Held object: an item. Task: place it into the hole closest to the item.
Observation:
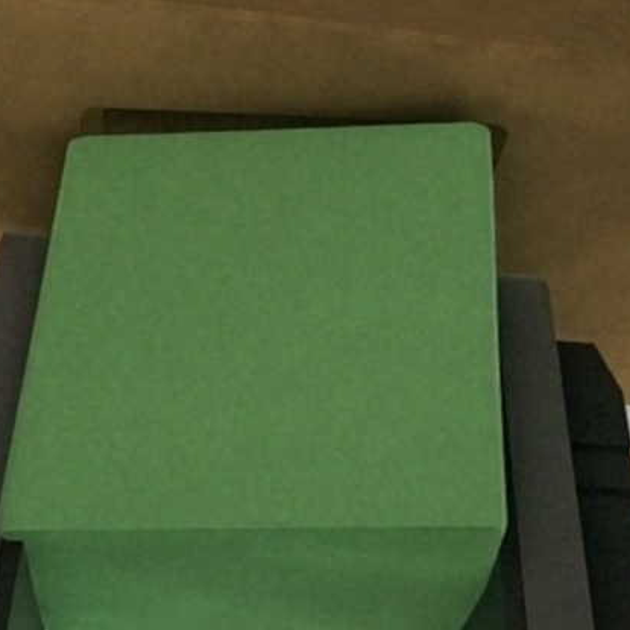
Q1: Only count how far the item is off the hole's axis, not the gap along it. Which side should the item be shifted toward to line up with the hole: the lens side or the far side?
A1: the far side
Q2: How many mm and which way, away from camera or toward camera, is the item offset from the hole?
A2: 1.7 mm toward the camera.
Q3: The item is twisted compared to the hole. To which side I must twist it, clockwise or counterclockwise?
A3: Clockwise
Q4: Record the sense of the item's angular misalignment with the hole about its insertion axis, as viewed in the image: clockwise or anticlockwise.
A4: anticlockwise
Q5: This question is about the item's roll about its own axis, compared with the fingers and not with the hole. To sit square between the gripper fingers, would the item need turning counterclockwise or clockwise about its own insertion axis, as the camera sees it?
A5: Clockwise
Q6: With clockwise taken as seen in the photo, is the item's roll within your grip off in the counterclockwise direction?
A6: Yes
